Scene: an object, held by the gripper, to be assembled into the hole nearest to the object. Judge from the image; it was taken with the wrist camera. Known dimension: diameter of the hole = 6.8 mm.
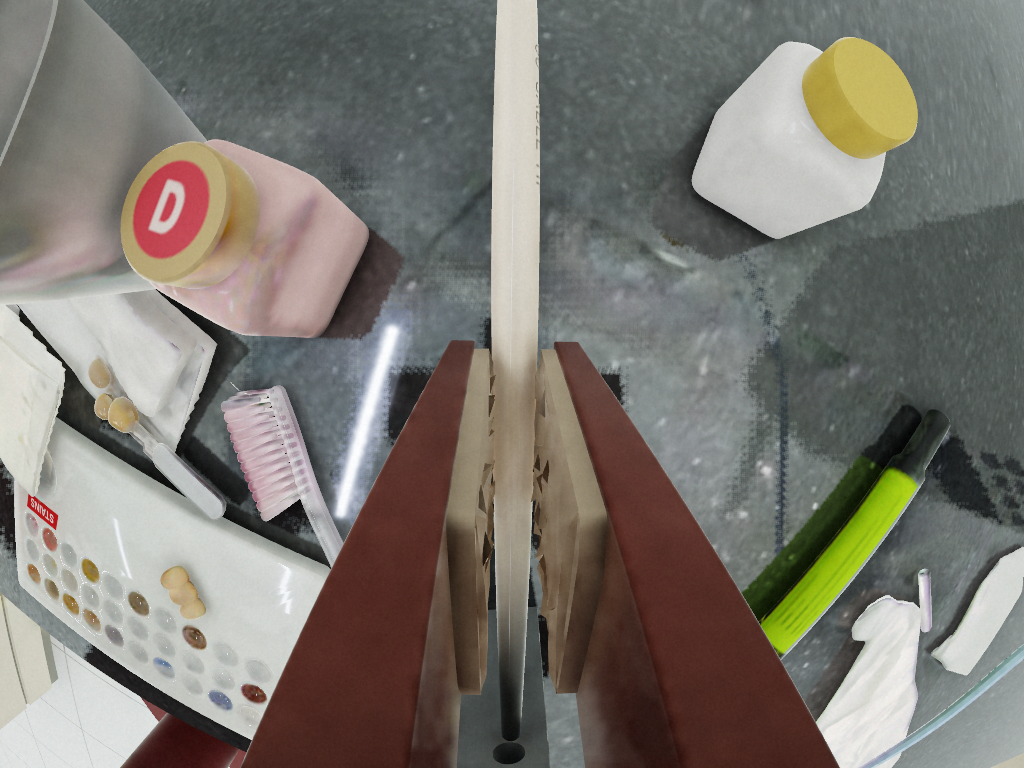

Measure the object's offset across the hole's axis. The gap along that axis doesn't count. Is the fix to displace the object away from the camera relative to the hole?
No
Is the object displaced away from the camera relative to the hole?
Yes
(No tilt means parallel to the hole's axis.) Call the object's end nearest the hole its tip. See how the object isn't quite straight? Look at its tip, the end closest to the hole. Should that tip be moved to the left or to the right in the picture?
Right
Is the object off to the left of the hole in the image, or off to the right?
It's off to the right.
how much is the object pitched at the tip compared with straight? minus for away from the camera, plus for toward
-9.2°
